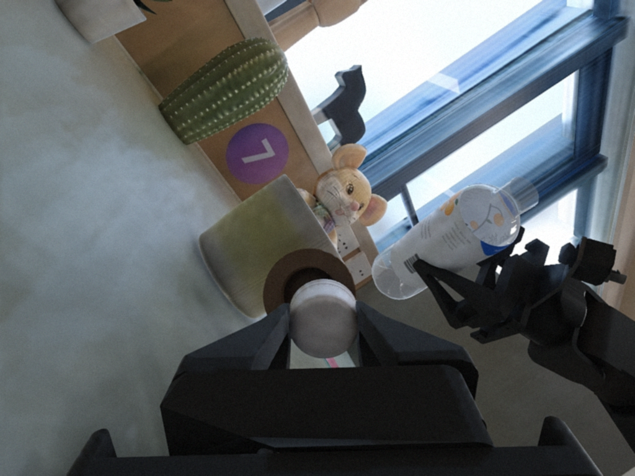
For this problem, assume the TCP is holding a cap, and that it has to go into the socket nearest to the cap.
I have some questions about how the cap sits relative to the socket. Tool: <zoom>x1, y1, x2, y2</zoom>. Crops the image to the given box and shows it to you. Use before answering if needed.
<zoom>250, 220, 420, 390</zoom>
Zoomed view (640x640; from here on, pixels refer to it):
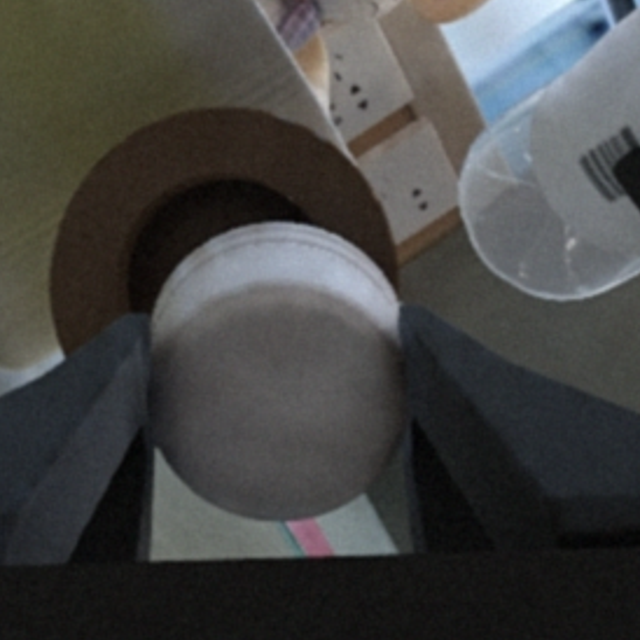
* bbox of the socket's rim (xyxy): [115, 173, 330, 391]
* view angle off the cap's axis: 25°
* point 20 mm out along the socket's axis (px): (207, 277)
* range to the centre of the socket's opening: 22.2 cm
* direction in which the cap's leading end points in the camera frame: [0.00, -0.24, 0.97]
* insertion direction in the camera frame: [0.08, 0.16, 0.98]

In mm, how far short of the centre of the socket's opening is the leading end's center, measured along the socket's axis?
Unclear when looking along the axis: about 23 to 46 mm. A side view would settle it.
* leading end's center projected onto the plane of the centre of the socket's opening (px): (293, 336)
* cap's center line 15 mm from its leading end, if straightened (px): (268, 345)

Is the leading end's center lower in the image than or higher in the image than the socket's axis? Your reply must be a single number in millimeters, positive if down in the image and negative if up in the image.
8.2

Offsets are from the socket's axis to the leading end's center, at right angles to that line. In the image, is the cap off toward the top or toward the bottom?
Bottom

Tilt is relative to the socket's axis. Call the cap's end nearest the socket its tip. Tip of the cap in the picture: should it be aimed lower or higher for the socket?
lower

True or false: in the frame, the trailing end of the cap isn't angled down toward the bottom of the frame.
False

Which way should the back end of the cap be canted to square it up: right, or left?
It should be canted left.

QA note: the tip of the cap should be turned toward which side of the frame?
Right
